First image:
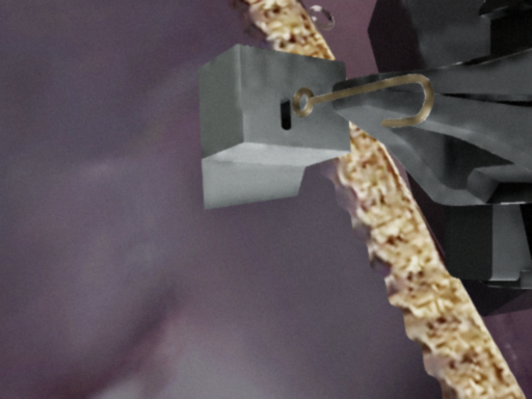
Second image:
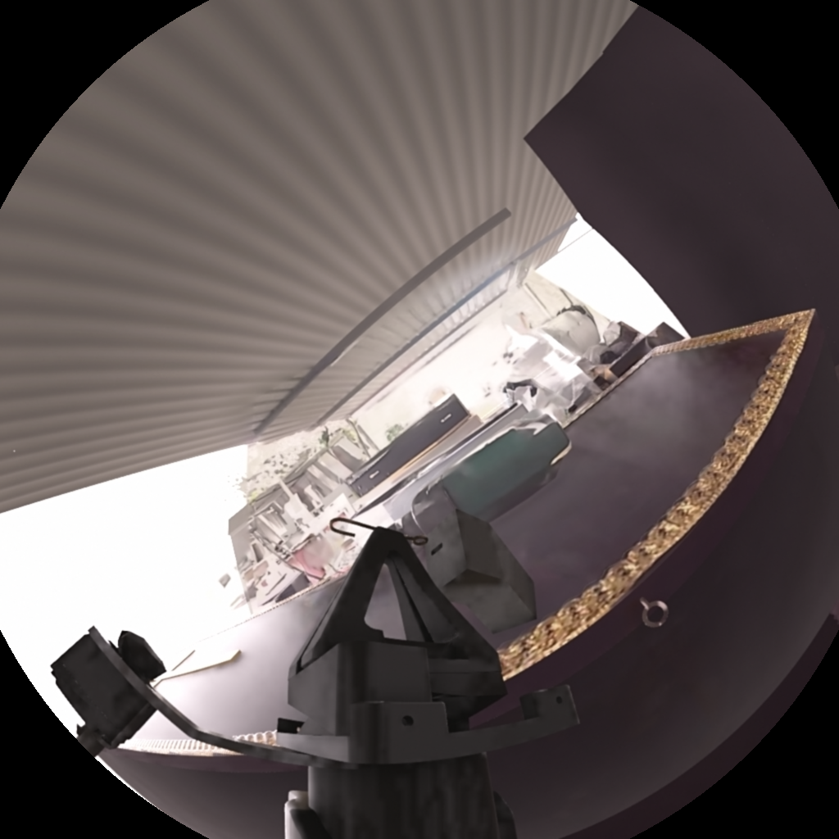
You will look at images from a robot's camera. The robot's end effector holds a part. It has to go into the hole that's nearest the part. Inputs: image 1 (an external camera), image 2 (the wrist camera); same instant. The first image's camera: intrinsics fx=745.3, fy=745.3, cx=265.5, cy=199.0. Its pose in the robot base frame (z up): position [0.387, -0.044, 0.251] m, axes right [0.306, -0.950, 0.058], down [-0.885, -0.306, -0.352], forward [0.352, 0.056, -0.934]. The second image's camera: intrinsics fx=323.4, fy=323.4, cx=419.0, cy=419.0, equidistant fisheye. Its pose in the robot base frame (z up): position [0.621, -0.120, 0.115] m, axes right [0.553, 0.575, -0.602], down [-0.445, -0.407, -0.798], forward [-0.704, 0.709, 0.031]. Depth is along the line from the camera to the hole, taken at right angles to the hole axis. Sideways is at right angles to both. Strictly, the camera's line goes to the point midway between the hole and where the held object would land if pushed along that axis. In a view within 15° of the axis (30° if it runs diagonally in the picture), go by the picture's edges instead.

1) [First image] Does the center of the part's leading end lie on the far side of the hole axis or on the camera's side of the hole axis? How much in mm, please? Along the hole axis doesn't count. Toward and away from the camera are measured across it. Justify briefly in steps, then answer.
The first image: leading end at [293, 103], hole at [285, 113]
The second image: leading end at [427, 541], hole at [436, 549]
Let g be the gap along the axis, d the offset away from the first image's camera, and s the offset downward in the first image
s ≈ -1.5 mm
In the first image it looks 3.1 mm out along the axis: 0.61 g + 0.79 d = 3.1
In the second image it looks 5.8 mm out along the axis: 0.84 g - 0.5 d + 0.19 s = 5.8
Solving: g = 6.6 mm, d = -1.1 mm
Answer: Camera's side, 1.1 mm
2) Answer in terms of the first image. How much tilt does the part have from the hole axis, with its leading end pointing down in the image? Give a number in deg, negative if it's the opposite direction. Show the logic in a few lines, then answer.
Leading end at [293, 103]
50 mm back along its center line: [432, 80]
If it were straight, that would be at [422, 47]
The difference has a component of 34.2 px down in the image
At about 4.52 px/mm, that's 34.2 / 4.52 = 7.6 mm
Its tail end leans asin(7.6 / 50) = 9° that way, so its leading end points up in the image
Answer: -9
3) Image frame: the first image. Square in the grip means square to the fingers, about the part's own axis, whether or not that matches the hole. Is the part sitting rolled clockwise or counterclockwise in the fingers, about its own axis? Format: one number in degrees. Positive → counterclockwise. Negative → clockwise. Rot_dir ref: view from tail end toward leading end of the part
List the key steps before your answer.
Across its leading end, its midline runs from [293, 114] to [294, 92]
Square in the fingers, that would run from [293, 115] to [294, 92]
So it's rolled about 1° clockwise
Answer: -1
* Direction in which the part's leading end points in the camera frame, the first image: [-0.59, 0.00, 0.81]
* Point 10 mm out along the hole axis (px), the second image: [421, 543]
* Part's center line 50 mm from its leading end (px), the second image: [332, 518]
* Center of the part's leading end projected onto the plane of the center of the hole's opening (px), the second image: [437, 545]
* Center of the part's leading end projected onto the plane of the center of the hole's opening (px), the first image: [280, 109]
